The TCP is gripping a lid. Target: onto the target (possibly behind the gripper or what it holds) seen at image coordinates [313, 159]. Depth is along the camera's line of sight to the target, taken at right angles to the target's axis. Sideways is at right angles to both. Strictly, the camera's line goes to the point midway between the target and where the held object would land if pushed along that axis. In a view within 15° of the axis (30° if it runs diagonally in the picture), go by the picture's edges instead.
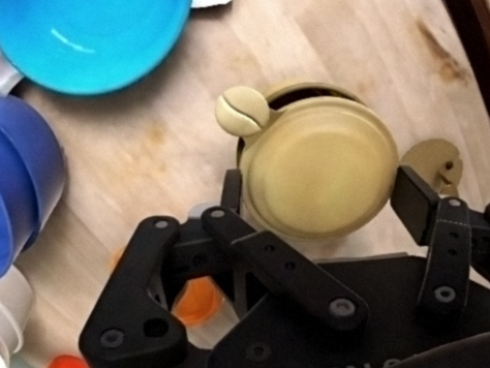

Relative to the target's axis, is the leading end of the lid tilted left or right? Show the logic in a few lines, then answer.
Leading end at (320, 175)
10 mm back along its center line: (324, 187)
If it were straight, that would be at (325, 185)
The difference has a component of 1.4 px left
At about 2.32 px/mm, that's 1.4 / 2.32 = 0.6 mm
Its rear end leans asin(0.6 / 10) = 3° that way, so its leading end points right
Answer: Right
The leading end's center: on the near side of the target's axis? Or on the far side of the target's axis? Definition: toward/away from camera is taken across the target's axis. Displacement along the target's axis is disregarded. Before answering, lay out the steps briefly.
Leading end at (320, 175), target at (313, 159)
Gap along the axis ≈ 5.7 mm
Pushed straight on, it lands at (318, 170)
Its miss has a component of 12.7 px to the far side
Scale that way ≈ 1.94 px/mm
Offset = 12.7 / 1.94 = 6.5 mm
Answer: Far side
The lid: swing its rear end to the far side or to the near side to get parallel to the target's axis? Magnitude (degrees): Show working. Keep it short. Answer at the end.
If it were straight, the lid would be seen about 27° from end-on
It's seen about 32° from end-on
Its rear end leans 32 - 27 = 5° to the far side, so its leading end points to the near side
Answer: Near side, 5 deg
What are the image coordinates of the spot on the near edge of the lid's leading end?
(285, 105)
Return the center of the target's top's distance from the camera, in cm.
16.4 cm
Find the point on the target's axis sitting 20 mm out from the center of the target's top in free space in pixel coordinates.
(321, 177)
